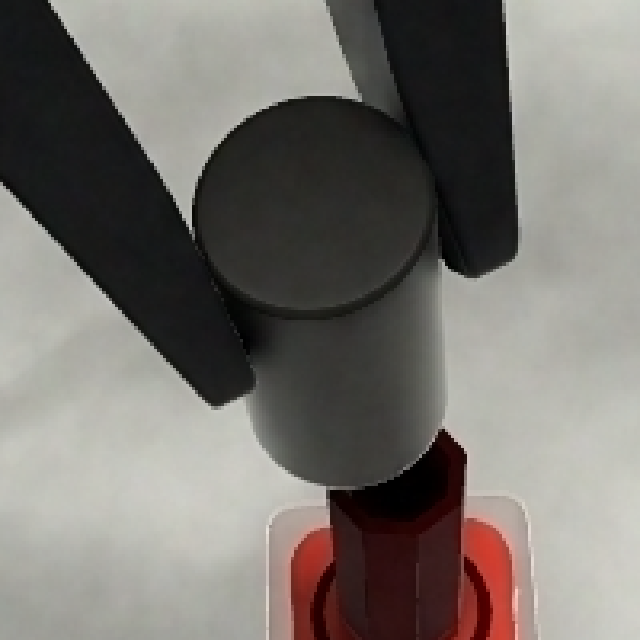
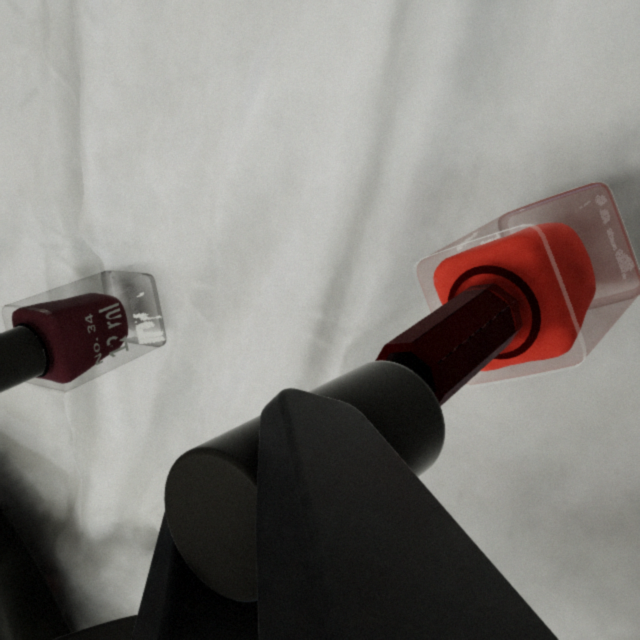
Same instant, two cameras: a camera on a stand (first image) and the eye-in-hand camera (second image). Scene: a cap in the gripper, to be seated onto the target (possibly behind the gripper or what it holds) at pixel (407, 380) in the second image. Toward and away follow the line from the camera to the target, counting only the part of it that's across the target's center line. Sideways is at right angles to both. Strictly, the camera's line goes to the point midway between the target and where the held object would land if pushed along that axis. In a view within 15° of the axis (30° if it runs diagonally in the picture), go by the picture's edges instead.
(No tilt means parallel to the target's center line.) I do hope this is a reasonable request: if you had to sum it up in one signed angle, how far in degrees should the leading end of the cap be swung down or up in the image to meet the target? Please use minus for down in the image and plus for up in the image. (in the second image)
+5°

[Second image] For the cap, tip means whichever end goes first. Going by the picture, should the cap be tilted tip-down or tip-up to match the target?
tip-up

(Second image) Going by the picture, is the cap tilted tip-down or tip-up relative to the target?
tip-down

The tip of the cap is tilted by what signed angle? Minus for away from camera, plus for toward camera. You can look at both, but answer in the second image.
-4°

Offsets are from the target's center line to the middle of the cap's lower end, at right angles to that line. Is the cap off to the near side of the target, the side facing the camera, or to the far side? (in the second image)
near

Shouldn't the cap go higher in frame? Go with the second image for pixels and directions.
Yes

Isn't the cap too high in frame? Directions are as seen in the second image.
No
